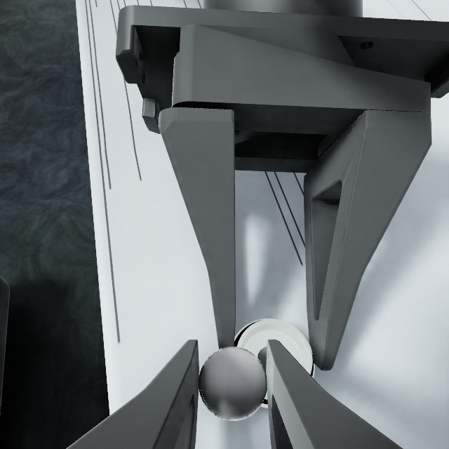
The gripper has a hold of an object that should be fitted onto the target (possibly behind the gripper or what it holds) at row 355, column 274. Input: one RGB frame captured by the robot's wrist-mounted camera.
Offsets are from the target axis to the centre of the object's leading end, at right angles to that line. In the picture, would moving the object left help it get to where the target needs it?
No

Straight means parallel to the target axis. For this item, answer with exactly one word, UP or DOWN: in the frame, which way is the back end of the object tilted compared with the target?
DOWN

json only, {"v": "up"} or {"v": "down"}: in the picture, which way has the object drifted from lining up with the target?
{"v": "down"}
